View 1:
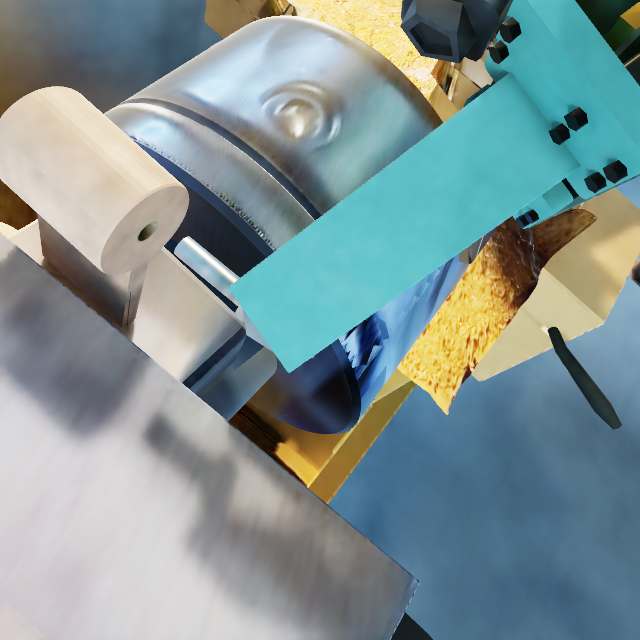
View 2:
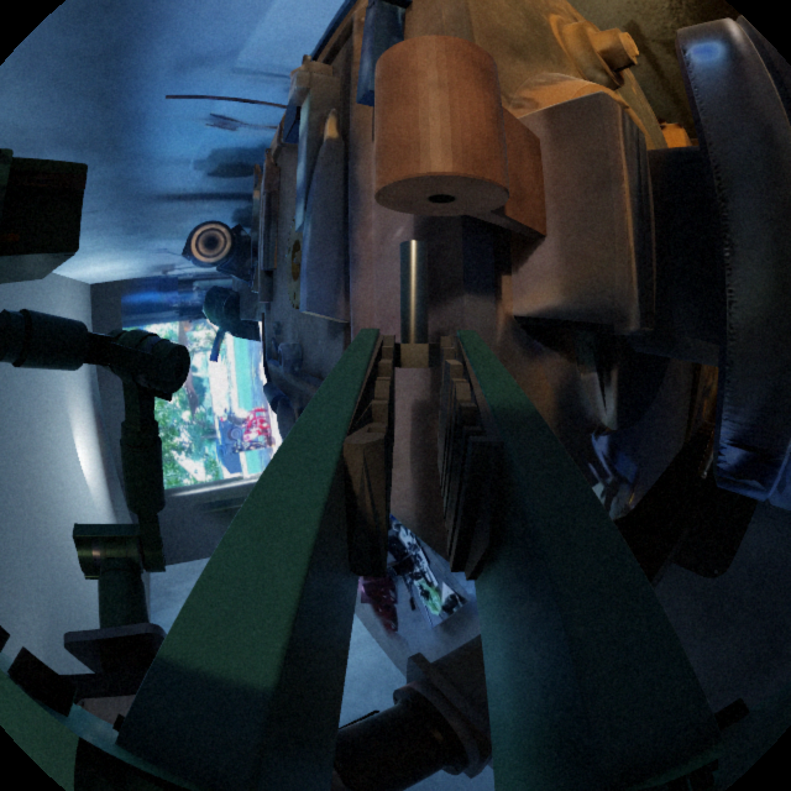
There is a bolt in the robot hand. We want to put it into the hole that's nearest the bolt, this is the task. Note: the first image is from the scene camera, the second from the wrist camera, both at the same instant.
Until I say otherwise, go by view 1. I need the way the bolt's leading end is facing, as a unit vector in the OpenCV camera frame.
[-0.77, -0.63, 0.04]
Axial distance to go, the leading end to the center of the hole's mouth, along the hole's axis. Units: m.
0.012 m
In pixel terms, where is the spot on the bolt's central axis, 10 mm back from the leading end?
(212, 270)
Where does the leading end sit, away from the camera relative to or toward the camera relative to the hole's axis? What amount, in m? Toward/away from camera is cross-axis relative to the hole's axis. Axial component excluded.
Toward, 0.008 m
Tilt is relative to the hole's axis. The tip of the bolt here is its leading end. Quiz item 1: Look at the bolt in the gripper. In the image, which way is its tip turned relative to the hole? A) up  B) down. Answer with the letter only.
B
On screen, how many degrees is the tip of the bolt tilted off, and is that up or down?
3°, down
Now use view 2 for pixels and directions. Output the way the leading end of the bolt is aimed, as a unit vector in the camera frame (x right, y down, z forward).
[-0.01, -0.98, -0.19]
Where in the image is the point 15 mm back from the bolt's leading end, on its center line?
(414, 310)
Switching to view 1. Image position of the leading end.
(182, 245)
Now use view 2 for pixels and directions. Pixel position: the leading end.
(413, 243)
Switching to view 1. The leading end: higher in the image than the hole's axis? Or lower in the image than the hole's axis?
Higher
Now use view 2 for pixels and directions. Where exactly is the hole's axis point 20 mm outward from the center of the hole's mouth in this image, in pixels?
(442, 280)
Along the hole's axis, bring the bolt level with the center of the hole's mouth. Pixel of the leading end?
(413, 192)
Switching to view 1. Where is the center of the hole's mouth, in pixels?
(147, 231)
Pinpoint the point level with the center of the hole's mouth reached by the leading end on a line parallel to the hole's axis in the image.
(147, 214)
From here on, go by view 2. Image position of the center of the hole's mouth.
(441, 198)
